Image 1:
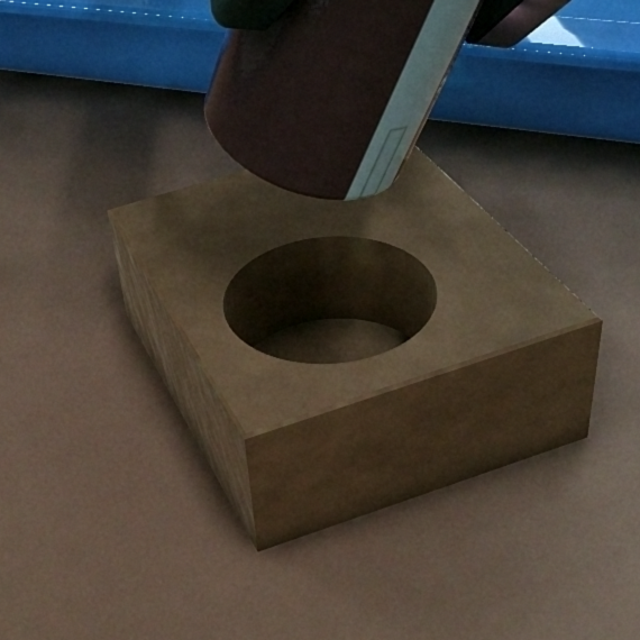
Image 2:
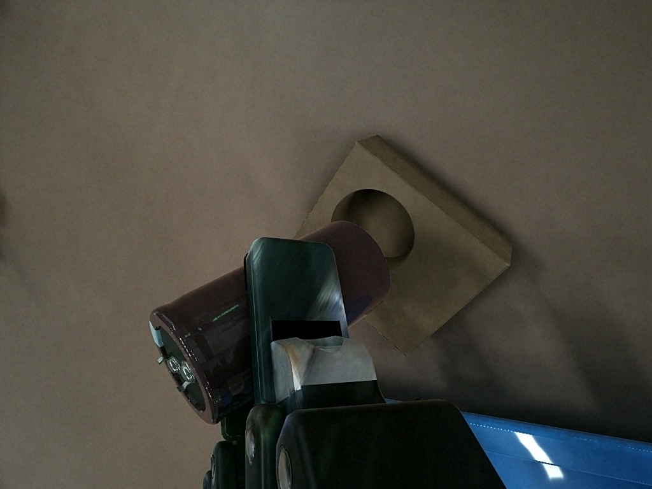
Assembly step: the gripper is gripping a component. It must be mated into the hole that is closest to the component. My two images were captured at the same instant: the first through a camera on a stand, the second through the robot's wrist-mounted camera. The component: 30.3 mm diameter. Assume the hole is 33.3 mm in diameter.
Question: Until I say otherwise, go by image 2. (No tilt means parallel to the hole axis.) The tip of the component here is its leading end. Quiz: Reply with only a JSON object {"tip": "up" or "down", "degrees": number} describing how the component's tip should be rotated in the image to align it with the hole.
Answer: {"tip": "down", "degrees": 7.9}
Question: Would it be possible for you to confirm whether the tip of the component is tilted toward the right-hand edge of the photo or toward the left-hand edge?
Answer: It is tilted toward the right-hand edge.
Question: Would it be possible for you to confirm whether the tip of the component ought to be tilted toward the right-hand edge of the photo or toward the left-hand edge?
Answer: It ought to be tilted toward the left-hand edge.
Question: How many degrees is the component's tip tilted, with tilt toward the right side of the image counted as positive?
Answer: 21.0°
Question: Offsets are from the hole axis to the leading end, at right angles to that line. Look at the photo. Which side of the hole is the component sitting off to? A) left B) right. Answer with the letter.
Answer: B
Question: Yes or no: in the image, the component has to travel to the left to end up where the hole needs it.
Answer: Yes
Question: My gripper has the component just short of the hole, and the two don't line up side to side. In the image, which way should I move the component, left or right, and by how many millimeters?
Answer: Left, 4.1 mm
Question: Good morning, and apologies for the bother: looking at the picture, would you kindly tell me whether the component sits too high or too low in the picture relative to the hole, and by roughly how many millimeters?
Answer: Too low, by 1.5 mm
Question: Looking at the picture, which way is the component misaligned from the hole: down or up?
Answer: Down
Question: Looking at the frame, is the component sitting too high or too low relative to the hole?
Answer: Too low
